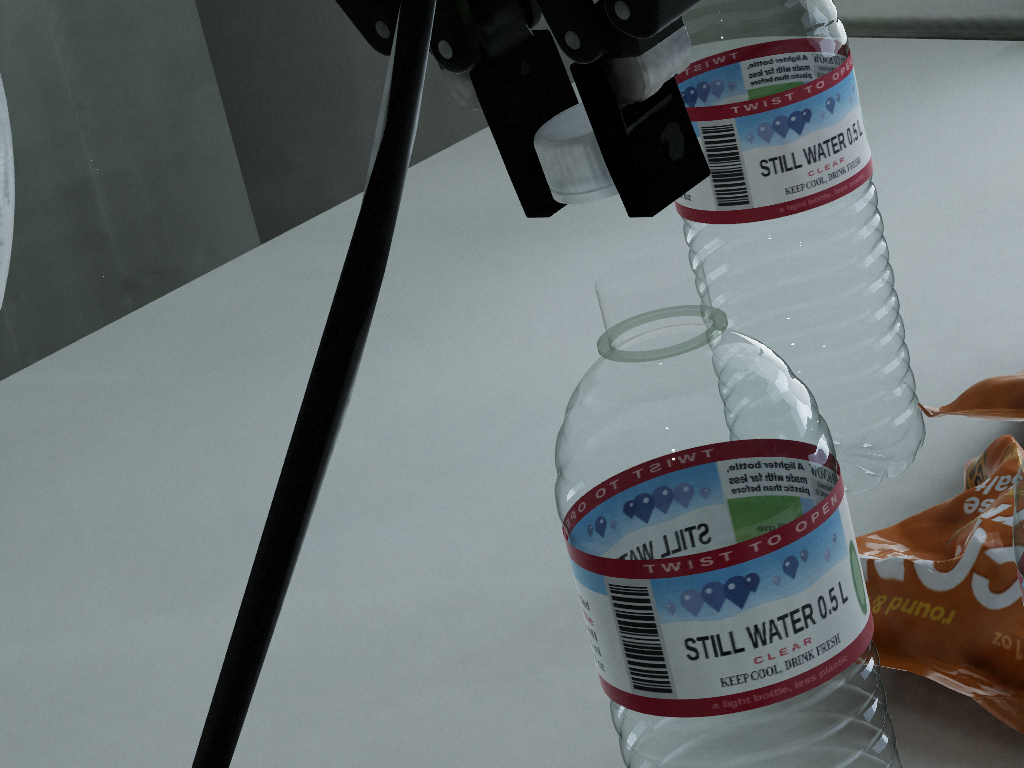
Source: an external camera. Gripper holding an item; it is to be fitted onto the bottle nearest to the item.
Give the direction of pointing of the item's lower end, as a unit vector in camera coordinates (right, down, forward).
[0.35, 0.87, 0.36]
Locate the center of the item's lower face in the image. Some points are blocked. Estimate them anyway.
x=611, y=174
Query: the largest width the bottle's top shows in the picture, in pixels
133
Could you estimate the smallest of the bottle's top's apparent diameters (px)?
44
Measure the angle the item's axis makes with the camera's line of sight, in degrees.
72
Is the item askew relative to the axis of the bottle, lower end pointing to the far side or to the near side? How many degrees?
2° to the far side
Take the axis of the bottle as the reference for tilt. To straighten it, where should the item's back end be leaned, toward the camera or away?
It should be leaned away from the camera.
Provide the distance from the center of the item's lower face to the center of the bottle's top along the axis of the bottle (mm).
34.3
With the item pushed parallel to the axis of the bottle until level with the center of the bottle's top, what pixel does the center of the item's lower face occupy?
x=644, y=316
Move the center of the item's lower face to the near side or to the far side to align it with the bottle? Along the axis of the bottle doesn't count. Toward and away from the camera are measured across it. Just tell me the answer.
near side
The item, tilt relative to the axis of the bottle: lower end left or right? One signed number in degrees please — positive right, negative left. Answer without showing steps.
7
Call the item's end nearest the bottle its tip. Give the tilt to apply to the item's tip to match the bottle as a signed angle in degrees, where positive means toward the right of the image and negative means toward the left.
-7°
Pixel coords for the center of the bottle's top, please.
x=661, y=329
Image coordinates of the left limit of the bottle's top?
x=595, y=344
